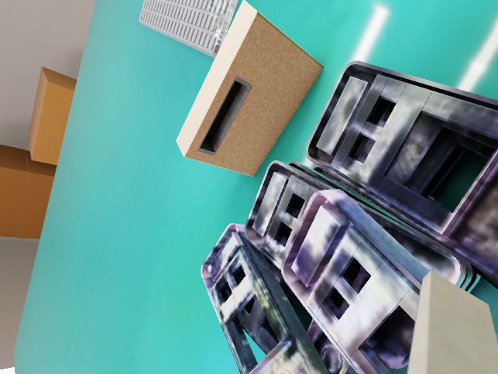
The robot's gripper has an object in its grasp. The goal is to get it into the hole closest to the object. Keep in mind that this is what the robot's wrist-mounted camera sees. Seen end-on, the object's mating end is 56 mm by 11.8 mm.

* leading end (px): [304, 230]
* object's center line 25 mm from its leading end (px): [337, 267]
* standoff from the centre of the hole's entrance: 130.6 mm
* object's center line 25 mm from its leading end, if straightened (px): [331, 271]
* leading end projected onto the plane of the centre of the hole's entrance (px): [213, 96]
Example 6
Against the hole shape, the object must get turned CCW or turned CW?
CW
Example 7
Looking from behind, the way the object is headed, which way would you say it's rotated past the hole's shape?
Counterclockwise.
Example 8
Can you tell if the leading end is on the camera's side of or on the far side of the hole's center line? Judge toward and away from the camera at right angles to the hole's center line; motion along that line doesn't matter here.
camera's side
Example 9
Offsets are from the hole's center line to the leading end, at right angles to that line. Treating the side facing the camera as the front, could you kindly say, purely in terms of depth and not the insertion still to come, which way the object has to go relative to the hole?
Toward the back
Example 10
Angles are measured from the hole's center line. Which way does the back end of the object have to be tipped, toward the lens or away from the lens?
Toward the lens
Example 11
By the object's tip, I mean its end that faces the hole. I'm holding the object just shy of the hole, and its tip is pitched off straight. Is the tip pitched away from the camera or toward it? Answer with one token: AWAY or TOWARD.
TOWARD
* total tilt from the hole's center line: 7°
